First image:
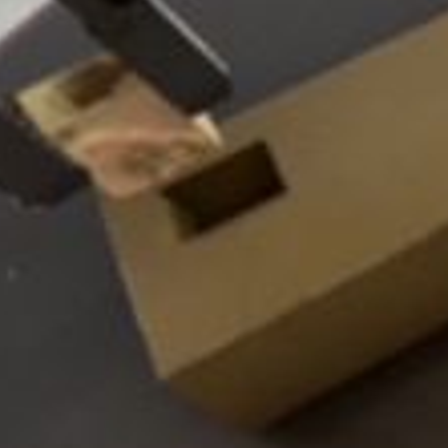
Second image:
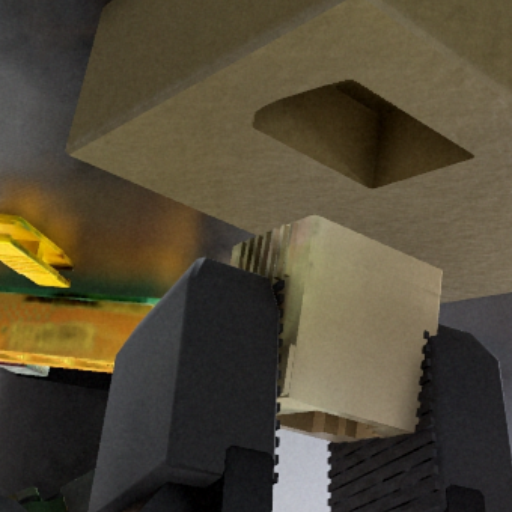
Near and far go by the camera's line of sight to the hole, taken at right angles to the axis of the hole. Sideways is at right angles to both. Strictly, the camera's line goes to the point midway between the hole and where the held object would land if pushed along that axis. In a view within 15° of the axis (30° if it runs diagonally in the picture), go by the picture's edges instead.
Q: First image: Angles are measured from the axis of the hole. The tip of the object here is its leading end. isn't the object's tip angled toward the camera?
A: yes
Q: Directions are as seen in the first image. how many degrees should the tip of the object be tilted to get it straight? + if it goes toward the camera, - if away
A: -2°
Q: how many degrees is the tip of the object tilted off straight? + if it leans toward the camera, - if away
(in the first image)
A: +2°
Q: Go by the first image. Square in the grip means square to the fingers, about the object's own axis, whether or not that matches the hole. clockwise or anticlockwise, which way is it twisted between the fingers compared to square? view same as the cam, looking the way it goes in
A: clockwise
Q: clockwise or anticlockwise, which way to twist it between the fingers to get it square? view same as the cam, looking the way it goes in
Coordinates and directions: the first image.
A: anticlockwise
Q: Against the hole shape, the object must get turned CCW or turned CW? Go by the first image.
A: CW
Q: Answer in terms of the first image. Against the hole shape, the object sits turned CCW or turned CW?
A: CCW
